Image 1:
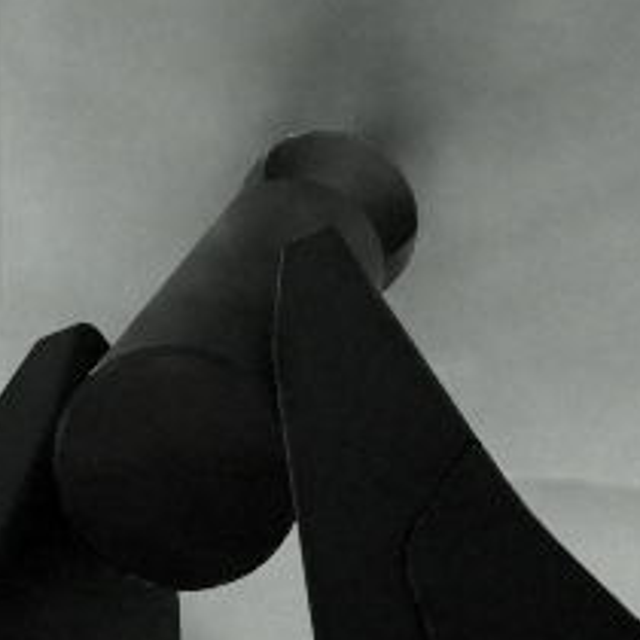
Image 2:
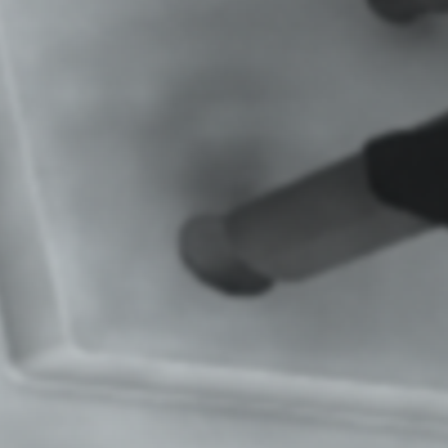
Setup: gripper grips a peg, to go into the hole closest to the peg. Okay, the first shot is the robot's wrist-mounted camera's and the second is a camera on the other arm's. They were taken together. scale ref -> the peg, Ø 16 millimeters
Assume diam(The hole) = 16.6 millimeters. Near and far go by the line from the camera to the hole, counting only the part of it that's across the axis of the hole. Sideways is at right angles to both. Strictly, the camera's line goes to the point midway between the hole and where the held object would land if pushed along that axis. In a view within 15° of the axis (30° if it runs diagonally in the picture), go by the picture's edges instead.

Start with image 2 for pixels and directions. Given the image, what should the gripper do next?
Move the peg 0.9 mm up in the image and 2.1 mm away from the camera. Then push it straight in.
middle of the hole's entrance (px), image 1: (326, 219)
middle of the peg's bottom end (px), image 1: (295, 265)
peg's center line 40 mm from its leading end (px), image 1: (204, 421)
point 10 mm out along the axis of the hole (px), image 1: (310, 249)
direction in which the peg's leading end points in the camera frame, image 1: [0.14, -0.13, 0.98]
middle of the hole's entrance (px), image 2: (228, 254)
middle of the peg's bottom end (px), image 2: (270, 243)
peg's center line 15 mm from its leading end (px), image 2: (356, 206)
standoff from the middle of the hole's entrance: 9.2 mm
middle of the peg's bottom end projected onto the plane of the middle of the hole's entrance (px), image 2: (222, 262)
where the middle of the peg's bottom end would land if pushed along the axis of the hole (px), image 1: (311, 238)
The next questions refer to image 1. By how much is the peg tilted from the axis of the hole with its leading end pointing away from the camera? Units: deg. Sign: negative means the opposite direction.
1
